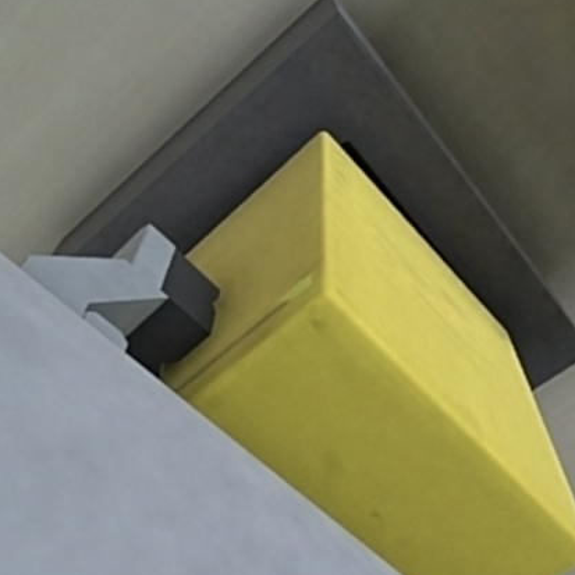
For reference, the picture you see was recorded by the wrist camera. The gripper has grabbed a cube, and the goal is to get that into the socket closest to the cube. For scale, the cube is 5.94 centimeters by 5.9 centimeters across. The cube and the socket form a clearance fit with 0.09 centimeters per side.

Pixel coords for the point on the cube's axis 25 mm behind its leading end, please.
[312, 393]
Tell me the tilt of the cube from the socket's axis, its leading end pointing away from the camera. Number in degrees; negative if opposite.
-1
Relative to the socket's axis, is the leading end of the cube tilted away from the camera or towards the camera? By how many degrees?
1 deg towards
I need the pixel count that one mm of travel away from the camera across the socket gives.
3.9
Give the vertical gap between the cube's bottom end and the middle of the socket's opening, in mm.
5.7
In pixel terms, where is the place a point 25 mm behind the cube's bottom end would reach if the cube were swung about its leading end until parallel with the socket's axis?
[316, 390]
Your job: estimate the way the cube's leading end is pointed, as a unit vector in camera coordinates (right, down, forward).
[0.01, -0.56, 0.83]
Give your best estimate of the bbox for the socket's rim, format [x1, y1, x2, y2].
[130, 138, 514, 480]
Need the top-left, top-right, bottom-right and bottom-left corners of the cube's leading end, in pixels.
[116, 318], [323, 127], [508, 332], [305, 473]
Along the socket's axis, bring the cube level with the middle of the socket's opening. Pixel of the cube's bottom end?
[312, 312]
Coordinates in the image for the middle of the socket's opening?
[325, 333]
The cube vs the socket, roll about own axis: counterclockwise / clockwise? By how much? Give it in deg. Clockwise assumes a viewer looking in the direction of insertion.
3 deg counterclockwise
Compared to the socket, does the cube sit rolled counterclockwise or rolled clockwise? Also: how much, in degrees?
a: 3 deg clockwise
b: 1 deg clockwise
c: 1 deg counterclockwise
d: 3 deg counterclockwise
d
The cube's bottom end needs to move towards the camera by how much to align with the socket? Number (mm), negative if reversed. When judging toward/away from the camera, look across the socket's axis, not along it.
-5.4
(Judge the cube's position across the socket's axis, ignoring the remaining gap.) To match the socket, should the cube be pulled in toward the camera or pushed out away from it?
Pushed out
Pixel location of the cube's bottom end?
[312, 325]
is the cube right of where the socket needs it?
no
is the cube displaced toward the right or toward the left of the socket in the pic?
toward the left
